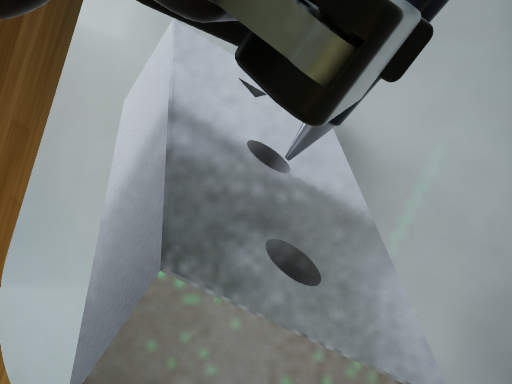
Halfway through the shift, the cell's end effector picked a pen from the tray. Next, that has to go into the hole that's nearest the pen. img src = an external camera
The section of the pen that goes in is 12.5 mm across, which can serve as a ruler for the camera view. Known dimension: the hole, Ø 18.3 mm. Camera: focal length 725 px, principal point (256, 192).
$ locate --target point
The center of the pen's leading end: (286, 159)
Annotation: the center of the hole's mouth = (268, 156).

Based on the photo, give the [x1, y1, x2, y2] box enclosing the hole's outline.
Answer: [246, 140, 290, 173]
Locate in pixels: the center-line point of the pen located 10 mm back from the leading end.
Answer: (305, 137)
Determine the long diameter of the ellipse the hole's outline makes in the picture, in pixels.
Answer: 52 px
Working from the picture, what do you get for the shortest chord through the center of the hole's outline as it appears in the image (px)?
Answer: 17 px
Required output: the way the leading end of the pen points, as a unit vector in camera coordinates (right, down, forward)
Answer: [-0.63, 0.73, 0.27]
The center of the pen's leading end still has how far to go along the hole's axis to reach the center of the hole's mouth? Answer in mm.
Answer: 4.2 mm
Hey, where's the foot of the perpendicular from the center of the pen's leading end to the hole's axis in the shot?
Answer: (275, 147)
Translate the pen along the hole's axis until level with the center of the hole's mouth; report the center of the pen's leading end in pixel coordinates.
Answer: (279, 168)
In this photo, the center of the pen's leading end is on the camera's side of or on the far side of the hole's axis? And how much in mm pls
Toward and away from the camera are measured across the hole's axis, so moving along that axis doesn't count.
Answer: Camera's side, 4.0 mm
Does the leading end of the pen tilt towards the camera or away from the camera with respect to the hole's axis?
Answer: Towards
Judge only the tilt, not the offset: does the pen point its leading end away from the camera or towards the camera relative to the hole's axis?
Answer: Towards
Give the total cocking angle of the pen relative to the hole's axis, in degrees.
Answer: 8°
